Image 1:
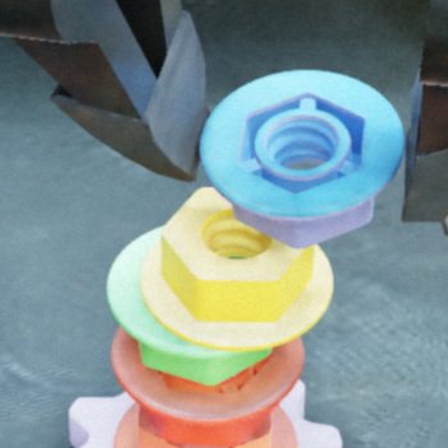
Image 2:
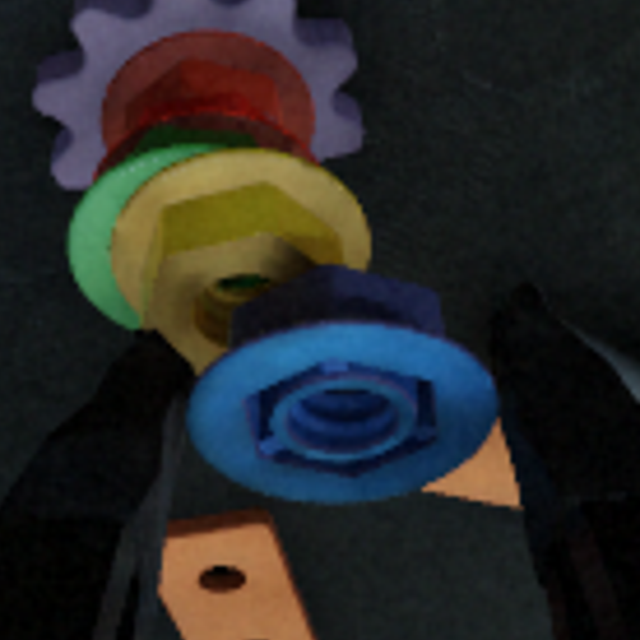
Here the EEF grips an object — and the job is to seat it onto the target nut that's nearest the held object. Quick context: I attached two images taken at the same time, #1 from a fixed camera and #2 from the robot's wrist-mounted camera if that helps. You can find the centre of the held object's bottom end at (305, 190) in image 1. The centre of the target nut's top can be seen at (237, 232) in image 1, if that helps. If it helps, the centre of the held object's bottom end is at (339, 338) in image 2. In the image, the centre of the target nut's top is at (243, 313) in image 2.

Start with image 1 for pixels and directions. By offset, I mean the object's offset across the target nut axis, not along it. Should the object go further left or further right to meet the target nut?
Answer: left
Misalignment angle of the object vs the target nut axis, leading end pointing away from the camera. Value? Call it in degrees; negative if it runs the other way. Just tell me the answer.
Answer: +5
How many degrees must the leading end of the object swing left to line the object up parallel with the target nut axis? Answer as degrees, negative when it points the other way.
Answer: +5
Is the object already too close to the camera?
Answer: No
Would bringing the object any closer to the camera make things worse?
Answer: No
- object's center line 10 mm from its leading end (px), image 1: (302, 151)
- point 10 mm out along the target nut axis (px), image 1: (239, 189)
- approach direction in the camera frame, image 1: [-0.03, 0.75, 0.66]
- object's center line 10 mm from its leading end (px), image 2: (342, 406)
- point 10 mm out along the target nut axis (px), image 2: (247, 370)
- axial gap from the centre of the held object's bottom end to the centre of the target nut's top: 9 mm
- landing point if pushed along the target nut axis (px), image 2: (331, 287)
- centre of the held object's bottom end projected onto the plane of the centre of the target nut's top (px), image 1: (303, 229)
